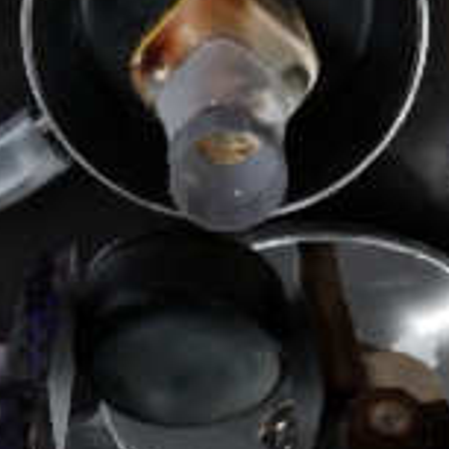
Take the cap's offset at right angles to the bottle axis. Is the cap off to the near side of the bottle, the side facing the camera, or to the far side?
near
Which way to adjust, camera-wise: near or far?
Far.
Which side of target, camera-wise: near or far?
Near.
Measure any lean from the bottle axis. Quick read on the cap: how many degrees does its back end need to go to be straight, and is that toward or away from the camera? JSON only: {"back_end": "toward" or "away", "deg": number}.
{"back_end": "toward", "deg": 5}
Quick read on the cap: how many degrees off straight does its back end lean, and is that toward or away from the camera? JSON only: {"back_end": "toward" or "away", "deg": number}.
{"back_end": "away", "deg": 5}
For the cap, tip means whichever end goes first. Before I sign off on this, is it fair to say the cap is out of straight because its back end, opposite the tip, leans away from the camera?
Yes
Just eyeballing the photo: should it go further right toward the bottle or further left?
It should go further right.
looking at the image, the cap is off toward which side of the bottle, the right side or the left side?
the left side
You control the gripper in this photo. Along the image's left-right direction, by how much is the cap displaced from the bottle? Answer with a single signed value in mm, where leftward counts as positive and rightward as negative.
+8.9 mm
